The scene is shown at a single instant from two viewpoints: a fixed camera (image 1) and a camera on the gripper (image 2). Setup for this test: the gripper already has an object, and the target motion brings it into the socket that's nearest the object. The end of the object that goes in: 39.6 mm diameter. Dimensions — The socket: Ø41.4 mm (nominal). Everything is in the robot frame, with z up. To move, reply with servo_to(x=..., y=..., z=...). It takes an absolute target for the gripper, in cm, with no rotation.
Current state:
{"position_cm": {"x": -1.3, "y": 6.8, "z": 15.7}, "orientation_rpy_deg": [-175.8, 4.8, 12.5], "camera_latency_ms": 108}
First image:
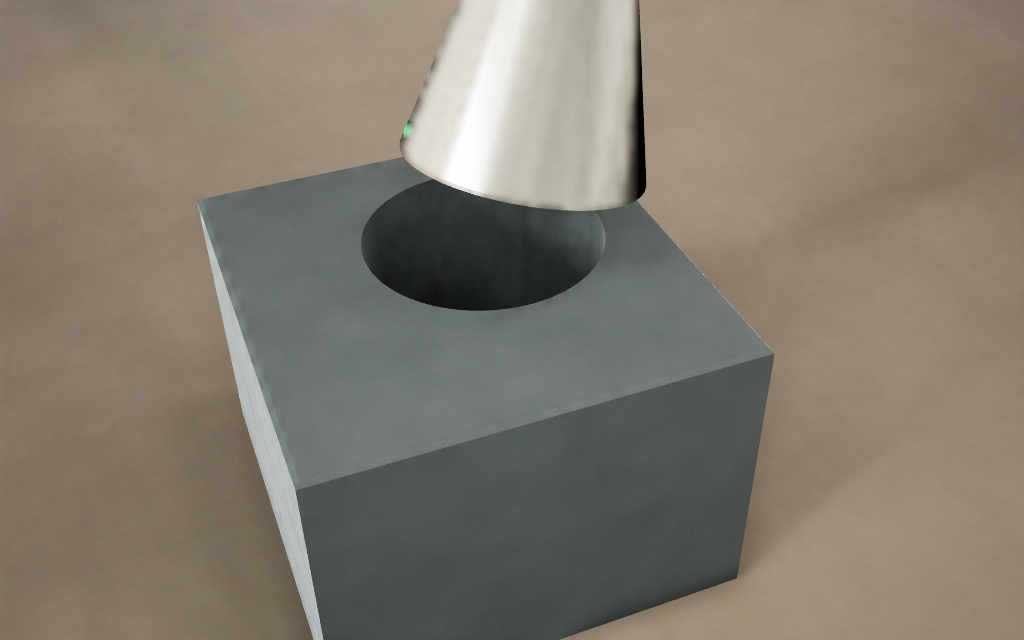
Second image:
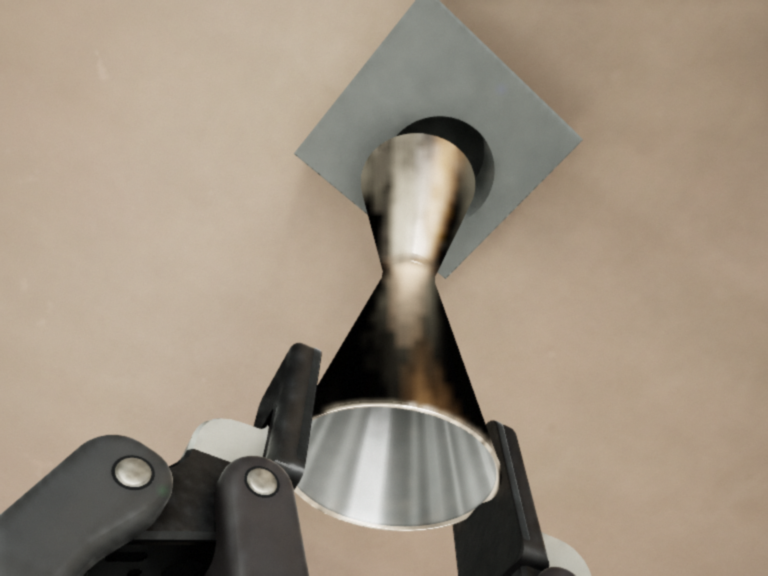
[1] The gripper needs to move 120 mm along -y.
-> servo_to(x=-1.3, y=-5.2, z=15.7)
